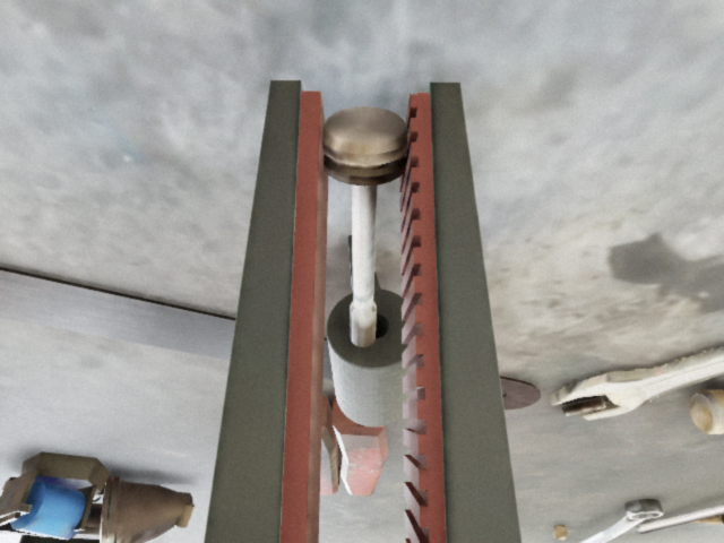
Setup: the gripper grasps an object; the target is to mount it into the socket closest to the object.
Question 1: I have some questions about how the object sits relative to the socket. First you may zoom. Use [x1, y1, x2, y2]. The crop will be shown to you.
[300, 250, 460, 410]
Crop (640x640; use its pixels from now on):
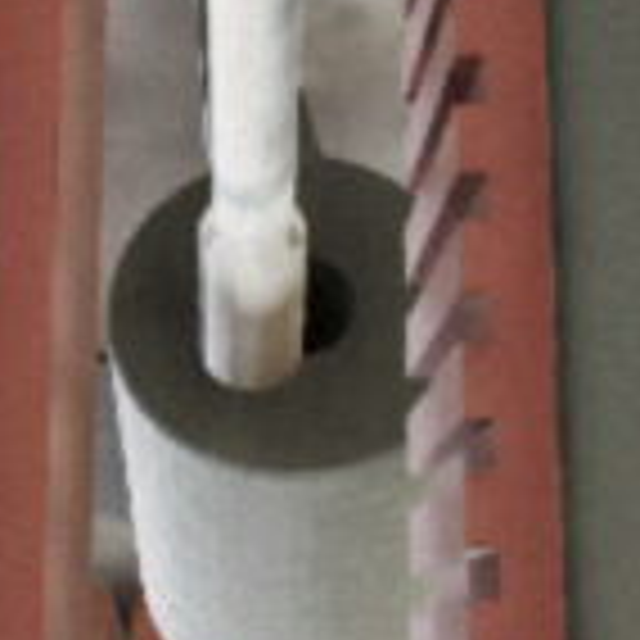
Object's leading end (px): (251, 350)
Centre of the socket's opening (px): (293, 303)
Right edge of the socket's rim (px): (356, 302)
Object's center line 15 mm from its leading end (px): (253, 179)
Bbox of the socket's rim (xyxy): [231, 252, 356, 357]
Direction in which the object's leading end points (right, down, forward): [0.00, 0.72, 0.70]
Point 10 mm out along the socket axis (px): (293, 211)
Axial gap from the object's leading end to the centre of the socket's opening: 1.6 mm
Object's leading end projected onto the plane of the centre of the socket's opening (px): (252, 364)
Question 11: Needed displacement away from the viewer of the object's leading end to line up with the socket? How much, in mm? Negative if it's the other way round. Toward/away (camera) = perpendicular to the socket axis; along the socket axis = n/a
4.3
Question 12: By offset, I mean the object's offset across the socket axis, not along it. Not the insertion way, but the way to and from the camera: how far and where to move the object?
4.3 mm farther from the camera
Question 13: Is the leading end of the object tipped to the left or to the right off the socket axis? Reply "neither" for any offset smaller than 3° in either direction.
neither
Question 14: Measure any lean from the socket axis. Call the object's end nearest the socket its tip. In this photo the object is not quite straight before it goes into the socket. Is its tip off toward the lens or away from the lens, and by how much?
Toward the lens, 7°
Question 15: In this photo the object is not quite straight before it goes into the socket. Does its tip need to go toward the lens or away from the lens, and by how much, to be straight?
Away from the lens, 7°
